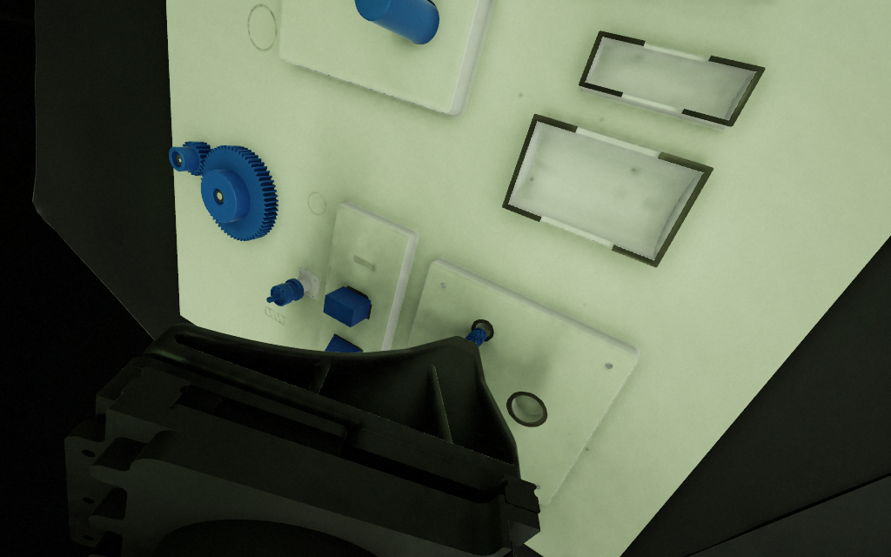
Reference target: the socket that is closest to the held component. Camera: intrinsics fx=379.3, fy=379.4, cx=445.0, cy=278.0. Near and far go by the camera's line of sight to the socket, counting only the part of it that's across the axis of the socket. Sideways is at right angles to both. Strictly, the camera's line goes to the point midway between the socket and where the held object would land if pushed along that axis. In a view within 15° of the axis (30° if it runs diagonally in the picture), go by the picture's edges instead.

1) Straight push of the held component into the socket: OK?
No. Shift the held component 2.6 mm nearer to the camera. Then push it straight in.
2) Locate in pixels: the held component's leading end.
(479, 334)
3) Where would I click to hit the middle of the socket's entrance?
(482, 330)
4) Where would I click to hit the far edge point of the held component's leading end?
(475, 339)
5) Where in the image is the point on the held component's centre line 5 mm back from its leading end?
(475, 338)
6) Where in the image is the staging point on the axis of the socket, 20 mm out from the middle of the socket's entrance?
(468, 347)
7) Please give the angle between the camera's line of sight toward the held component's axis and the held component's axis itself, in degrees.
34°
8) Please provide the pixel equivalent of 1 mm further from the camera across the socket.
1.6
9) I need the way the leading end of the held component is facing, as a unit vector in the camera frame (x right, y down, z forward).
[0.45, -0.29, 0.85]
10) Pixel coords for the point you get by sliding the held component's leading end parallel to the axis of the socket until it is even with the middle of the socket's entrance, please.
(480, 333)
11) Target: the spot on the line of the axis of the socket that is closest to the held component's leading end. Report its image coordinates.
(481, 331)
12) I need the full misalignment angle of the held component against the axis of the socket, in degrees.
1°
